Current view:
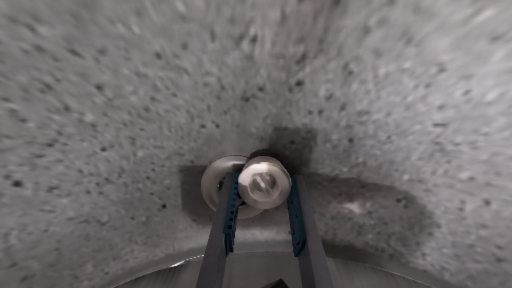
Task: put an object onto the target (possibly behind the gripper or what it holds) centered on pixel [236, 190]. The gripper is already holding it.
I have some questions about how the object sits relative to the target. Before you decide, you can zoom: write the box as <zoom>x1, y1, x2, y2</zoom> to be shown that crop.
<zoom>170, 38, 420, 288</zoom>
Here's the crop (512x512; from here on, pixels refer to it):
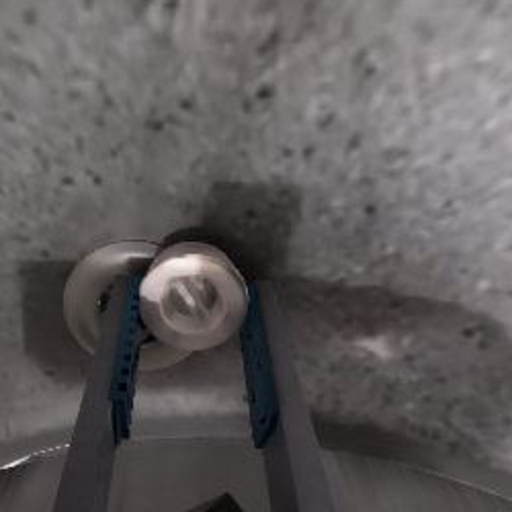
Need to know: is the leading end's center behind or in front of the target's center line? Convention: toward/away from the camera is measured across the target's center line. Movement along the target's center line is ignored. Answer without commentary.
in front
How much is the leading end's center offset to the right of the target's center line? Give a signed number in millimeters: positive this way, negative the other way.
19.1
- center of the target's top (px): (136, 313)
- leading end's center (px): (192, 281)
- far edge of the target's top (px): (130, 369)
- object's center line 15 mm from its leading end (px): (192, 303)
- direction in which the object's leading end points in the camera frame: [0.03, -0.30, 0.95]
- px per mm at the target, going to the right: 2.6
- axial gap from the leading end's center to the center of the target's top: 1.4 mm
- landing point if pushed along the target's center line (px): (192, 279)
